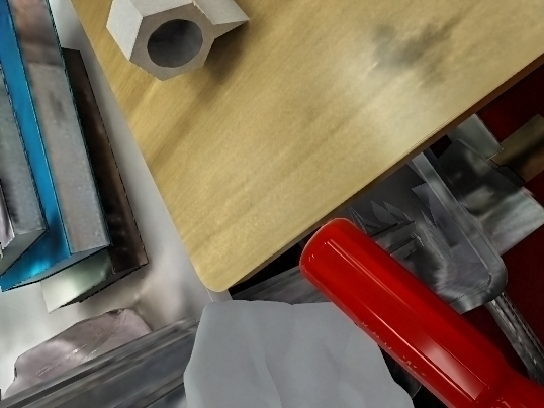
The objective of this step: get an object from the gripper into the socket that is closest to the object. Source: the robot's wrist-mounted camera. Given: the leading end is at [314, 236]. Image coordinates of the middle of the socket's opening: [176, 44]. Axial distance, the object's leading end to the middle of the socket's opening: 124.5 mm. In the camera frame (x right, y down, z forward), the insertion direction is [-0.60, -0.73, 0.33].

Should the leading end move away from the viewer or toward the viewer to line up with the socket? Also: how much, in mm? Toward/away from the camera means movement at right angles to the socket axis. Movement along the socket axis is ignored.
0.9 mm toward
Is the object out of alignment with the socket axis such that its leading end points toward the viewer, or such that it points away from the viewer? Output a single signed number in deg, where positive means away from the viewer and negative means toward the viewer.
-3
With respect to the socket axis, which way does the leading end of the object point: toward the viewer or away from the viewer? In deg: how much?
3° toward
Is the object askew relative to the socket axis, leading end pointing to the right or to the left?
left
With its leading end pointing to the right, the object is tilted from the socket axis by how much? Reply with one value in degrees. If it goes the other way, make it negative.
-12
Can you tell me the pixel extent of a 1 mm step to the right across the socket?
1.9
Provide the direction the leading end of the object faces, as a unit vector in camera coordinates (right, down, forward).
[-0.75, -0.61, 0.25]
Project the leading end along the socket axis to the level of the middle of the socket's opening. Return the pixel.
[174, 47]
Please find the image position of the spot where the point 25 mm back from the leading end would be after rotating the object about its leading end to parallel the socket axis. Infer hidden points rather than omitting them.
[351, 287]
